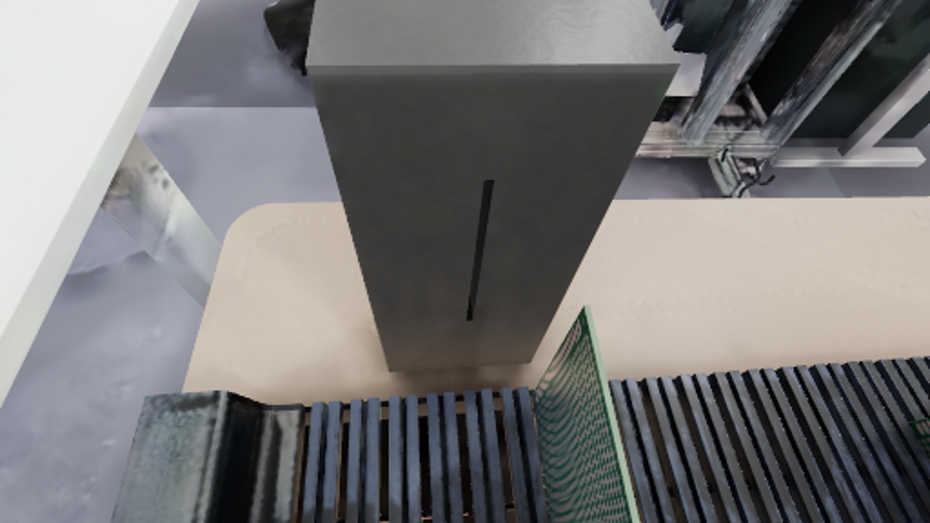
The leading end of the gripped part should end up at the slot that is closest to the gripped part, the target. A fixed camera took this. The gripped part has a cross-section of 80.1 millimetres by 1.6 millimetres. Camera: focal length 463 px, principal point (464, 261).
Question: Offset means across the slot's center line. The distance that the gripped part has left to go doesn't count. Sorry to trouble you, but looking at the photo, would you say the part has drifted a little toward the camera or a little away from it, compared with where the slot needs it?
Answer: away
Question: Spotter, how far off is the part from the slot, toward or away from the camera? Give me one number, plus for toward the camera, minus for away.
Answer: -27.7 mm
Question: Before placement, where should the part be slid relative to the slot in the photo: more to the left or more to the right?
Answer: It should be slid more to the left.
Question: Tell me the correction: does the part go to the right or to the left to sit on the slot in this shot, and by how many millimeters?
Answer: To the left, 20.4 millimeters
